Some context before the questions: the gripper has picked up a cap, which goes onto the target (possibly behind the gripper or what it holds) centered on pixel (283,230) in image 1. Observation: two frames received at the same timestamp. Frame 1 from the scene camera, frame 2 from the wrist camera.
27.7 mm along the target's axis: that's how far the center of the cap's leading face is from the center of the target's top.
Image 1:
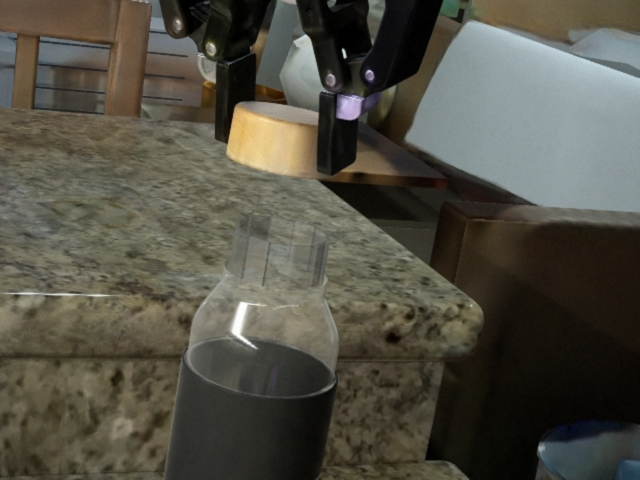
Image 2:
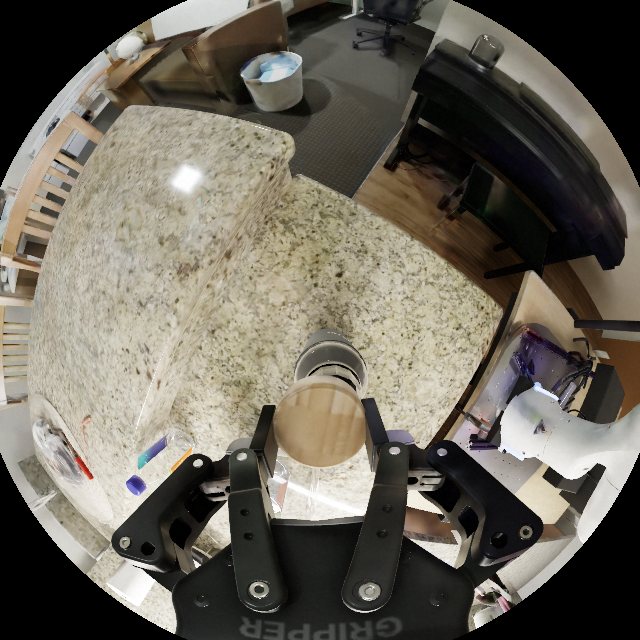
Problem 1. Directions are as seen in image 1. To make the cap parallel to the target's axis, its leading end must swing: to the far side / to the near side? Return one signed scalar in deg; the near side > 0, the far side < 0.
-3
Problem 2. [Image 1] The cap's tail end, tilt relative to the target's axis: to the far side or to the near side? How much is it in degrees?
far side, 3°
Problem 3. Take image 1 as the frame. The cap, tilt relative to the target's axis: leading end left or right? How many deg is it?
left, 2°
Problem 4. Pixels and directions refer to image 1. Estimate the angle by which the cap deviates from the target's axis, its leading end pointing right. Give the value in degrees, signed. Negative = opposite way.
-2
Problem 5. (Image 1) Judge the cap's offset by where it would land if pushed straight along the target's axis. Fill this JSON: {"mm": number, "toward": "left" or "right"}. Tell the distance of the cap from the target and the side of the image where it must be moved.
{"mm": 5.4, "toward": "right"}
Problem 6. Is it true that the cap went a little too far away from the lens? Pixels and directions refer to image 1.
Yes
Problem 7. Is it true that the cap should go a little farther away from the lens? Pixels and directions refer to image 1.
No
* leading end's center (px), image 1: (281, 164)
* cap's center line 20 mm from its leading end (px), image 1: (289, 120)
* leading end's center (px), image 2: (321, 414)
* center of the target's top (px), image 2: (333, 400)
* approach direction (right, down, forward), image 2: [0.02, -0.03, 1.00]
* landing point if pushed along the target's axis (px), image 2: (321, 398)
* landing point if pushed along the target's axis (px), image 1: (271, 224)
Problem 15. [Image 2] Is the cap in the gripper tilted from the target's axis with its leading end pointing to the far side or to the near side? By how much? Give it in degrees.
far side, 3°
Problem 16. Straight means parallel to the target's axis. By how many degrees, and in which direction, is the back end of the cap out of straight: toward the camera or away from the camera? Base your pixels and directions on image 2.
3°, toward the camera
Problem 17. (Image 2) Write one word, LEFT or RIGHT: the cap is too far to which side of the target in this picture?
LEFT
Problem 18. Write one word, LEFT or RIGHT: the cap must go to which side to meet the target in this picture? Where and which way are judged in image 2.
RIGHT
